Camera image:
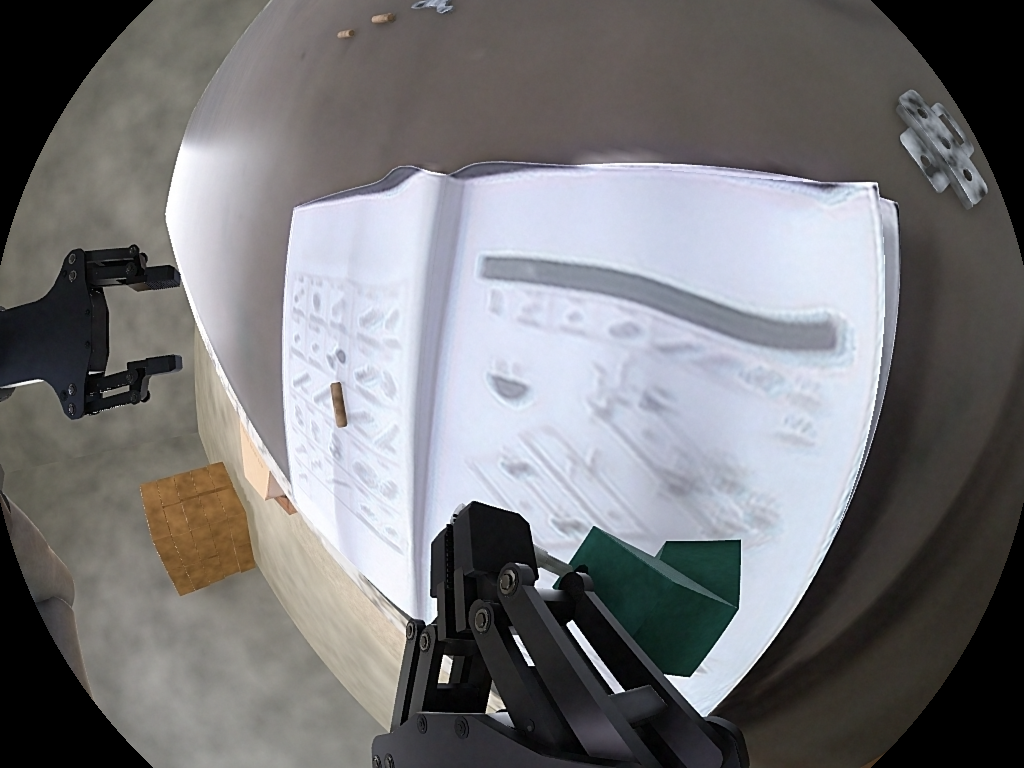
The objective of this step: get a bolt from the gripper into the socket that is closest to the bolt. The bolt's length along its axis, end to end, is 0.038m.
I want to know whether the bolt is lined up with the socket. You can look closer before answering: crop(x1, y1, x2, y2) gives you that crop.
crop(500, 500, 600, 600)
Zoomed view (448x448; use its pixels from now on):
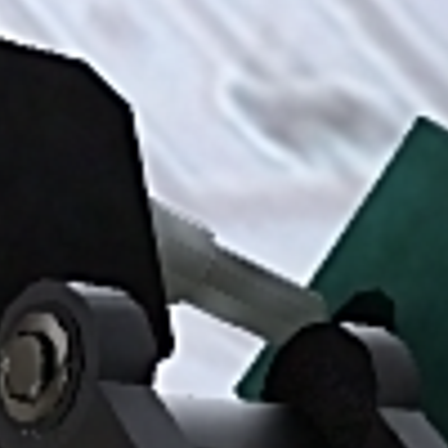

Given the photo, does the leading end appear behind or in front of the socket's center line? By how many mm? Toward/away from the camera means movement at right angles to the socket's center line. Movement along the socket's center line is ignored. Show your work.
Leading end at (303, 322), socket at (355, 341)
Gap along the axis ≈ 2.7 mm
Pushed straight in, it lands at (334, 335)
Its miss has a component of 21.8 px away from the viewer
Scale that way ≈ 8.82 px/mm
Offset = 21.8 / 8.82 = 2.5 mm
Answer: 2.5 mm behind

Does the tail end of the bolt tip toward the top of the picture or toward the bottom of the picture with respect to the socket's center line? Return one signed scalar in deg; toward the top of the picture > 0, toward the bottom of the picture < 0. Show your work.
Leading end at (303, 322)
10 mm back along its center line: (184, 265)
If it were straight, that would be at (184, 268)
The difference has a component of 2.9 px toward the top of the picture
At about 15.59 px/mm, that's 2.9 / 15.59 = 0.2 mm
Its tail end leans asin(0.2 / 10) = 1° that way, so its leading end points toward the bottom of the picture
Answer: 1

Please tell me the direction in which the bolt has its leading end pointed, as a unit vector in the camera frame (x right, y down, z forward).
[0.81, 0.57, 0.18]
